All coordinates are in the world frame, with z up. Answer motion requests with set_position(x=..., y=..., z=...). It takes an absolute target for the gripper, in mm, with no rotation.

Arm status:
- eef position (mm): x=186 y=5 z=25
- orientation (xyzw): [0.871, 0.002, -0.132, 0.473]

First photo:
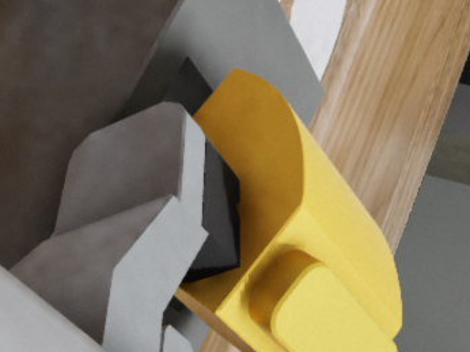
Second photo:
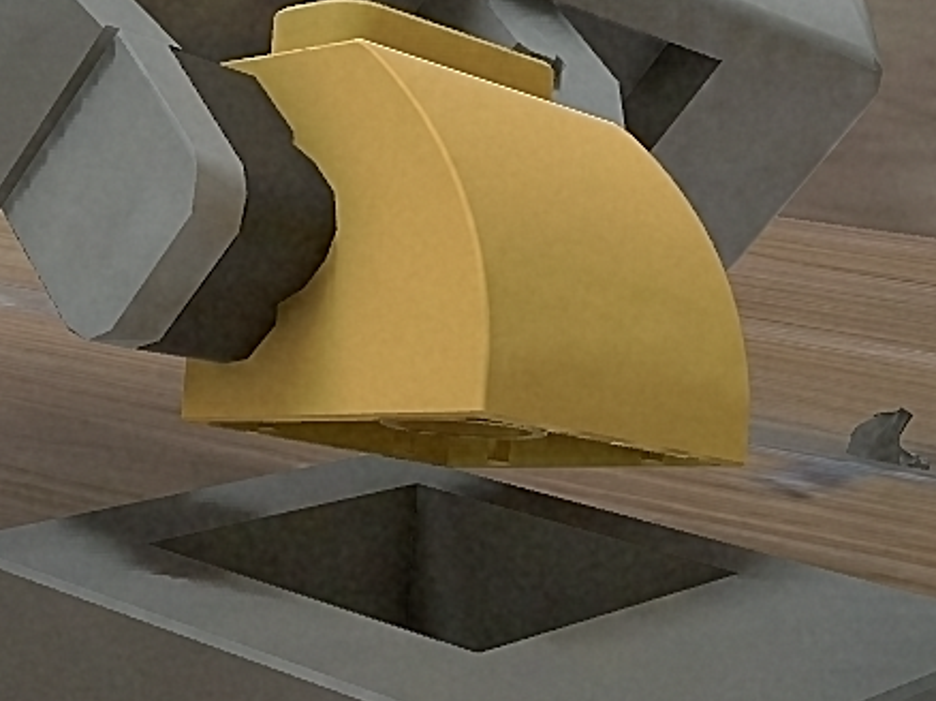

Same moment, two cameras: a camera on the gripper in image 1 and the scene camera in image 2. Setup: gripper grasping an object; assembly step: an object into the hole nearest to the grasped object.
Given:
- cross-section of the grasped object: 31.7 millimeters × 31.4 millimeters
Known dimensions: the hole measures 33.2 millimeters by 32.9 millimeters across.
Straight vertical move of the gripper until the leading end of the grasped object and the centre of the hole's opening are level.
set_position(x=186, y=5, z=16)
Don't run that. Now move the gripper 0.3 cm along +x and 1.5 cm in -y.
set_position(x=189, y=-10, z=25)
